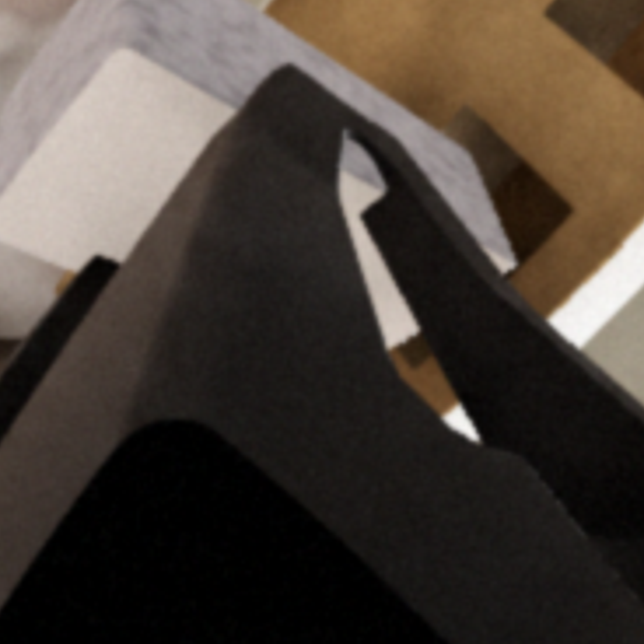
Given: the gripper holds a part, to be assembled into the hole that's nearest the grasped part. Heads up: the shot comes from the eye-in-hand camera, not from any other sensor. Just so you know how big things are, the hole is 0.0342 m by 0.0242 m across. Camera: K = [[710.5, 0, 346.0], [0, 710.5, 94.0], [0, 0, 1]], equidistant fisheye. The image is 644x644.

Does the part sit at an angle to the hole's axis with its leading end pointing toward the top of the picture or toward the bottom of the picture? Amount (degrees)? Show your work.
Leading end at (416, 265)
50 mm back along its center line: (111, 112)
If it were straight, that would be at (154, 232)
The difference has a component of 114.7 px toward the top of the picture
At about 10.35 px/mm, that's 114.7 / 10.35 = 11.1 mm
Its rear end leans asin(11.1 / 50) = 13° that way, so its leading end points toward the bottom of the picture
Final answer: 13° down

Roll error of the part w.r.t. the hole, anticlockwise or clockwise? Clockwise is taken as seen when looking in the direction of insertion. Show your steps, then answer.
Across its leading end, its midline runs from (344, 315) to (496, 206)
Matched to the hole, that would run from (350, 332) to (486, 190)
So it's rolled about 13° clockwise
Final answer: clockwise

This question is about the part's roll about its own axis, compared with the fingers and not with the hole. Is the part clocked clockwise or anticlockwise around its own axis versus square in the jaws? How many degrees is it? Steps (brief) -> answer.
Across its leading end, its midline runs from (344, 315) to (496, 206)
Square in the fingers, that would run from (344, 315) to (496, 206)
So it's rolled about 0°
Final answer: 0°

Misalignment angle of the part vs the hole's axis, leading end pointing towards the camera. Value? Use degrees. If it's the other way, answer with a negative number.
16

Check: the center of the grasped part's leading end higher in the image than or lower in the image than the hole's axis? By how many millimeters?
4.5 mm lower

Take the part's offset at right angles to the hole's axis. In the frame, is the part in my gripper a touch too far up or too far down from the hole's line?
down
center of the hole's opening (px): (441, 237)
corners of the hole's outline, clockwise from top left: (465, 102), (575, 209), (414, 371), (326, 258)
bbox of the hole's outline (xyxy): [326, 102, 575, 371]
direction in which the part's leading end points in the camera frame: [0.70, 0.45, 0.56]
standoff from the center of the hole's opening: 5.2 mm
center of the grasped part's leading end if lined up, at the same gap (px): (426, 234)
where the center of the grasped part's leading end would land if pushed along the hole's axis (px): (432, 266)
